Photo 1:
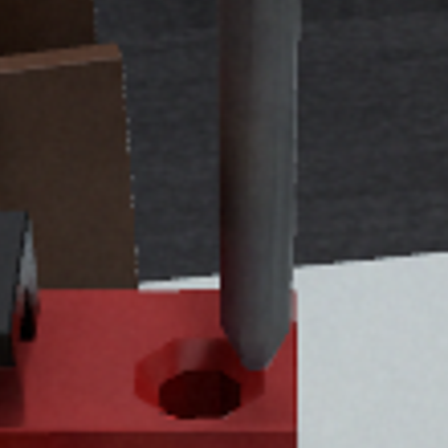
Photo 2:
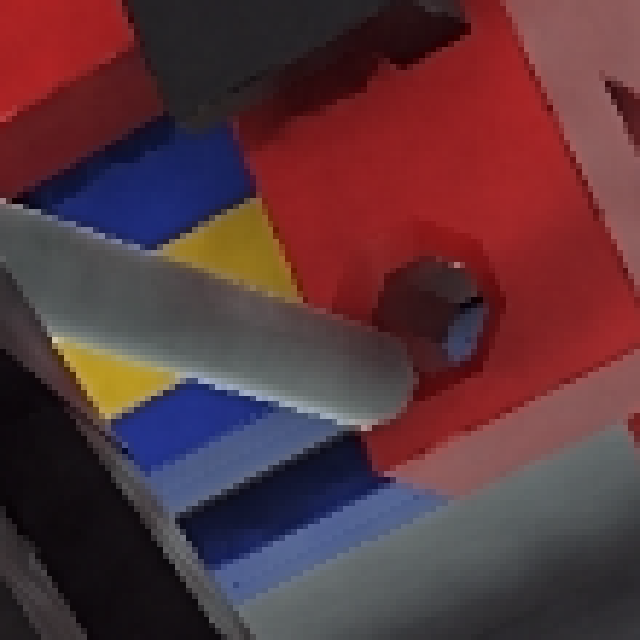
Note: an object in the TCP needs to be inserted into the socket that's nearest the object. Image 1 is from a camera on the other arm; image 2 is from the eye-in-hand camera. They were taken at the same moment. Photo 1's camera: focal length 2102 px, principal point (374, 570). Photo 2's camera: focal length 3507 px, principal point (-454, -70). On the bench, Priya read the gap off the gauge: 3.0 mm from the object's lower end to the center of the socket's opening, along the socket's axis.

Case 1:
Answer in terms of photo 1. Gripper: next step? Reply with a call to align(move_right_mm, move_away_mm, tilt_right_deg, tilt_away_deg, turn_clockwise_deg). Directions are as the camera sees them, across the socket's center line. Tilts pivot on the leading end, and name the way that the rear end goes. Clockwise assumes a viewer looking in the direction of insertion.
align(-5.0, 2.3, -2, -1, 0)
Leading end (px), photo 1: (255, 365)
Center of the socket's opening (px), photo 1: (199, 377)
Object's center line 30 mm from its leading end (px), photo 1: (258, 57)
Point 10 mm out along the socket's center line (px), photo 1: (194, 286)
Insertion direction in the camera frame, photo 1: [-0.02, 0.72, 0.69]
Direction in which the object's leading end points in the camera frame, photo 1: [-0.04, 0.73, 0.68]
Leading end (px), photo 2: (398, 387)
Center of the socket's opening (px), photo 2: (416, 309)
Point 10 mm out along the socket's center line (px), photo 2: (351, 283)
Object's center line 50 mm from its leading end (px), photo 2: (25, 269)
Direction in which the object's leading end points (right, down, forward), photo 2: [0.58, 0.23, 0.78]
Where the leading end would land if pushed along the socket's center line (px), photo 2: (418, 394)
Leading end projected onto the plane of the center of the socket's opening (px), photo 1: (256, 392)
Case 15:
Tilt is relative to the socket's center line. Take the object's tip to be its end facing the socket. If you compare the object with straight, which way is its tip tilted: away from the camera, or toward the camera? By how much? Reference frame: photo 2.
Away from the camera, 2 degrees
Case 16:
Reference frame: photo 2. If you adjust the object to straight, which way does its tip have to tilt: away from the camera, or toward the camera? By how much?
Toward the camera, 2 degrees
